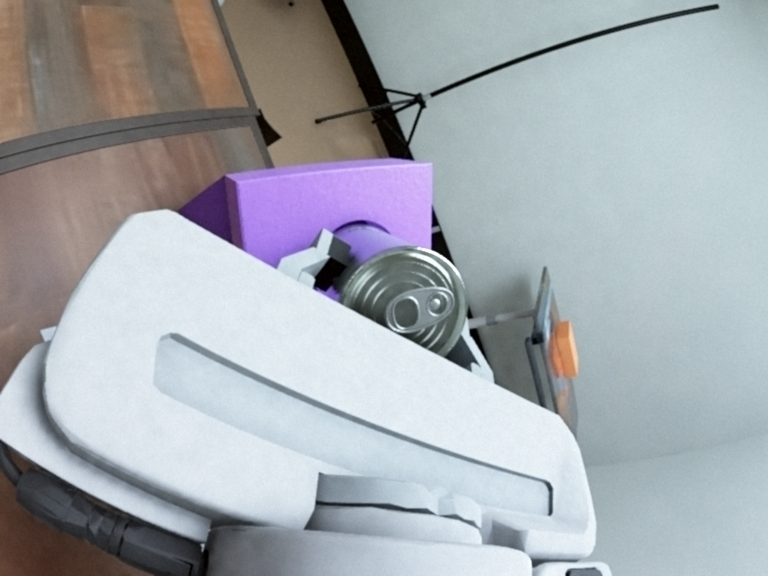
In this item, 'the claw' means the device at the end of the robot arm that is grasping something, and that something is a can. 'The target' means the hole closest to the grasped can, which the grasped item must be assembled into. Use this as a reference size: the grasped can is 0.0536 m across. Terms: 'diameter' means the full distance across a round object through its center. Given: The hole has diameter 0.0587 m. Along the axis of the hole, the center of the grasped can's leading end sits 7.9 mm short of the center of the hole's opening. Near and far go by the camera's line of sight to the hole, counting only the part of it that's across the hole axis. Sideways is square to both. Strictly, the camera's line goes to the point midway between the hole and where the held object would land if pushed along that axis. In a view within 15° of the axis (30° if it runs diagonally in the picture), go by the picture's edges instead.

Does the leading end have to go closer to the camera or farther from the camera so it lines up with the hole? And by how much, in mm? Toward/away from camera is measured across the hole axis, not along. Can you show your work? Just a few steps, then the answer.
Leading end at (360,269), hole at (357,266)
Gap along the axis ≈ 7.9 mm
Pushed straight in, it lands at (354,265)
Its miss has a component of 3.6 px closer to the camera
Scale that way ≈ 1.38 px/mm
Offset = 3.6 / 1.38 = 2.6 mm
=> farther, 2.6 mm
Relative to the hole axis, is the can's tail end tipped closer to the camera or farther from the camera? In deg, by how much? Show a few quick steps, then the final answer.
Leading end at (360,269)
50 mm back along its center line: (380,290)
If it were straight, that would be at (405,299)
The difference has a component of 22.7 px closer to the camera
At about 1.62 px/mm, that's 22.7 / 1.62 = 14.0 mm
Its tail end leans asin(14.0 / 50) = 16° that way, so its leading end points farther from the camera
=> closer, 16°
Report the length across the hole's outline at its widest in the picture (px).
95 px
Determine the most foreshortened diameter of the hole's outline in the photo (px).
80 px
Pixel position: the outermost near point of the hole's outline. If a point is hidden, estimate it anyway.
(322,242)
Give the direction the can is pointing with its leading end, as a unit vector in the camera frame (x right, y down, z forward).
[-0.26, -0.25, 0.93]
